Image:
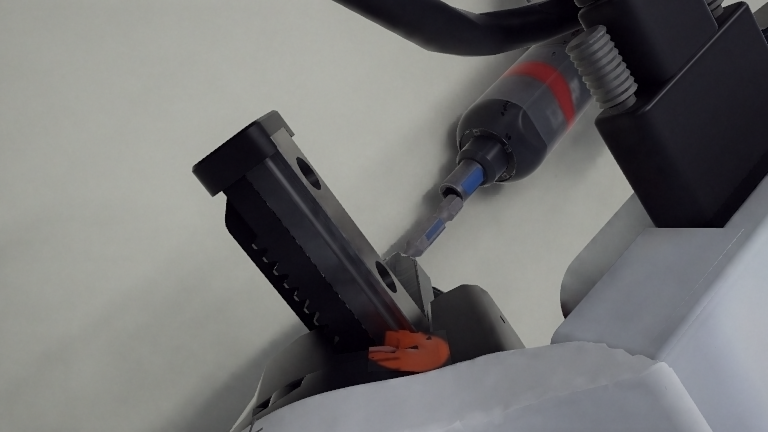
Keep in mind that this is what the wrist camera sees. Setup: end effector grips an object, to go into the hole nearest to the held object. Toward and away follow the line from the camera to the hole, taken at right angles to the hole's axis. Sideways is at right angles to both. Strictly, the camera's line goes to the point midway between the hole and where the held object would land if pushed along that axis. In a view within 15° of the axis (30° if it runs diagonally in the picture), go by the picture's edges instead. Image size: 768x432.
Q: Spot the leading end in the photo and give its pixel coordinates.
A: (456, 200)

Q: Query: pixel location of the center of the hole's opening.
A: (451, 195)

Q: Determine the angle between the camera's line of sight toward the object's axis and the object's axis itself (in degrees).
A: 53

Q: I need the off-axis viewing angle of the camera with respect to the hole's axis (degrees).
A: 53

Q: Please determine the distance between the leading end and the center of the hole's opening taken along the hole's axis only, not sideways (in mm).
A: 1.5

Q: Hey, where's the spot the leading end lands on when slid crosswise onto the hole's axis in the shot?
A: (448, 198)

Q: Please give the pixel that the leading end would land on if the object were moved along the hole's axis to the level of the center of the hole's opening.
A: (458, 198)

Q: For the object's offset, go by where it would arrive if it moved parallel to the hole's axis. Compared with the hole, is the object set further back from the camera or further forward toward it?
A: Further forward

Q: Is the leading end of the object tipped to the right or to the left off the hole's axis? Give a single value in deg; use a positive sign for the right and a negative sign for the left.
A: 0

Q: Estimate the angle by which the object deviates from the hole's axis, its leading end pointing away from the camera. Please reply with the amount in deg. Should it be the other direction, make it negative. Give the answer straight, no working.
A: 0

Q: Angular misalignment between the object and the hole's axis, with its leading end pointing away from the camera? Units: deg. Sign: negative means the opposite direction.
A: 0
